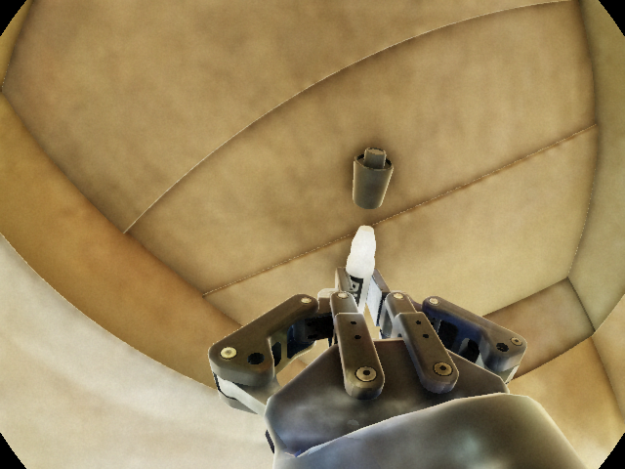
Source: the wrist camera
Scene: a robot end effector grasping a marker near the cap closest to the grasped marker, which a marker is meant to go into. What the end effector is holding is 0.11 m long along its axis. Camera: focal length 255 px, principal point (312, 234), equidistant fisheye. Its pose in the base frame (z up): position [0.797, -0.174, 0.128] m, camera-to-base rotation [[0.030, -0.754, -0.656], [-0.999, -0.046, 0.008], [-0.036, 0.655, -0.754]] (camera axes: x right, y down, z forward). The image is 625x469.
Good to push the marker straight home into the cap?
Not yet. Swing the marker's tail end 3° left and 15° away from the camera, pivoting on its leading end. Shift the marker 2.5 mm left and 2.3 mm towards the camera. Then guide it straight in.
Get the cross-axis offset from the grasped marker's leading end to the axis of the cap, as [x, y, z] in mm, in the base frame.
[0.0, 3.0, 1.6]
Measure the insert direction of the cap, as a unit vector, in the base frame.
[1.00, 0.00, 0.01]
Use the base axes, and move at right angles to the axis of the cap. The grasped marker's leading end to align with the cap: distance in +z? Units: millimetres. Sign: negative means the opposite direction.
1.6
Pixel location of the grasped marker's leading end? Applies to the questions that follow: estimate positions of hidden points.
(366, 228)
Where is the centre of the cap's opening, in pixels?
(367, 200)
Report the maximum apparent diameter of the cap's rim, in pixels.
28
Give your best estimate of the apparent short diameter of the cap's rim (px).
15
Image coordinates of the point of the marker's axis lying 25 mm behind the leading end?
(360, 265)
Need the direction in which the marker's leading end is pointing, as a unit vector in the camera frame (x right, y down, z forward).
[0.05, -0.90, -0.44]
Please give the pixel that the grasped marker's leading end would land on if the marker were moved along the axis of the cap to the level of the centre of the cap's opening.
(372, 199)
